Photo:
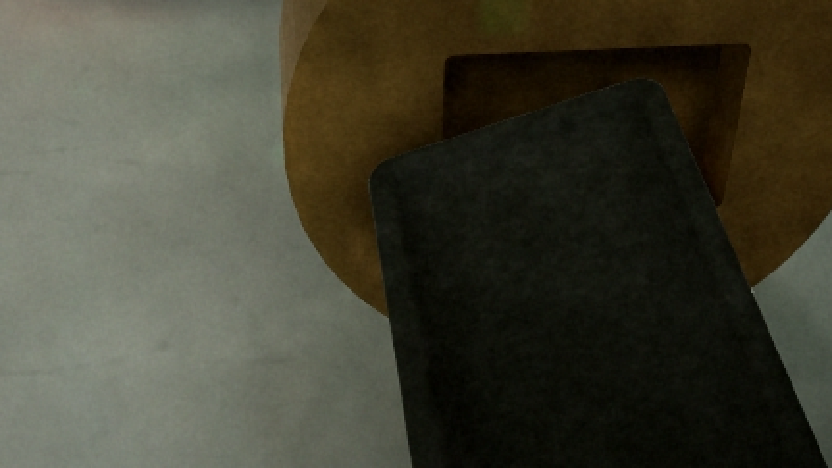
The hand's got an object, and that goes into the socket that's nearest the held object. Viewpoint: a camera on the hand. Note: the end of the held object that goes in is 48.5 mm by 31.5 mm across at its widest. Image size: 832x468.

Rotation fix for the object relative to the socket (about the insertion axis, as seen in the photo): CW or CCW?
CW
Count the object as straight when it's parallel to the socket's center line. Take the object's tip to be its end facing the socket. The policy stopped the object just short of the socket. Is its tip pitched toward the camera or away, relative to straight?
Its tip is pitched toward the camera.
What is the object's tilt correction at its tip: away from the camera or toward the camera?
The tip needs 8° away from the camera.
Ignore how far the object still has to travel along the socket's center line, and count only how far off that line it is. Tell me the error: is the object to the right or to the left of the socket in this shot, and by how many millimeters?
To the left, 11.9 millimeters
